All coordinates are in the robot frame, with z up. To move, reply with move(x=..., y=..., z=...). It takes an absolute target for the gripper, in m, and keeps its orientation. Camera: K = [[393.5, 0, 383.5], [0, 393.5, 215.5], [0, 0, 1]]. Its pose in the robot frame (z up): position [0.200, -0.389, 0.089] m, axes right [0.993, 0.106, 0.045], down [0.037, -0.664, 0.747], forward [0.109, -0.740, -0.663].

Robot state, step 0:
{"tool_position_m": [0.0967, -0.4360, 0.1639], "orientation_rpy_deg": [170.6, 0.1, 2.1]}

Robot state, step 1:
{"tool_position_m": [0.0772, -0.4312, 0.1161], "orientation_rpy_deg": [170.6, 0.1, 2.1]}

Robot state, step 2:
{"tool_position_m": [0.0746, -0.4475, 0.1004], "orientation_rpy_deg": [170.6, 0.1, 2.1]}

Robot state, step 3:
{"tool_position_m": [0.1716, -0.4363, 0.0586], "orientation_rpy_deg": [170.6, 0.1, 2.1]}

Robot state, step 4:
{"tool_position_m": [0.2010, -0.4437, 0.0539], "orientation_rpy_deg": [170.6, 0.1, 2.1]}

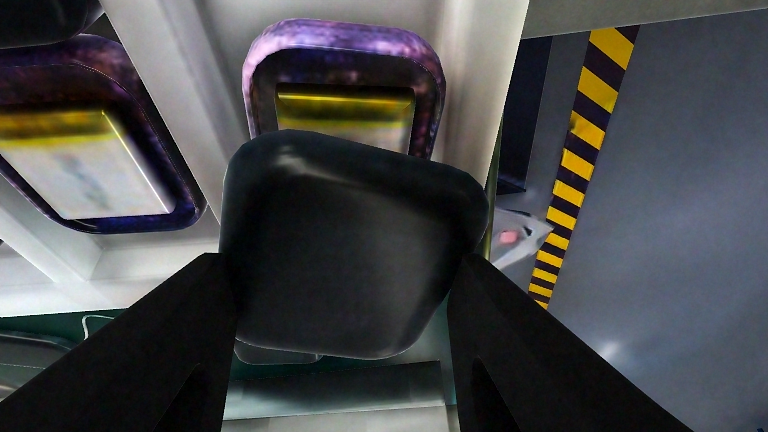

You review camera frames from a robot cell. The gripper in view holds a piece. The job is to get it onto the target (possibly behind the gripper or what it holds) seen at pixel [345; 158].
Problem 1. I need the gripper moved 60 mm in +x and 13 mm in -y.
move(x=0.2610, y=-0.4567, z=0.0539)
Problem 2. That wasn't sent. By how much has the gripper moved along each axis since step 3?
[0.0294, -0.0074, -0.0047]
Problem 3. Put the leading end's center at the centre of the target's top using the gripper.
move(x=0.2010, y=-0.4437, z=0.0262)
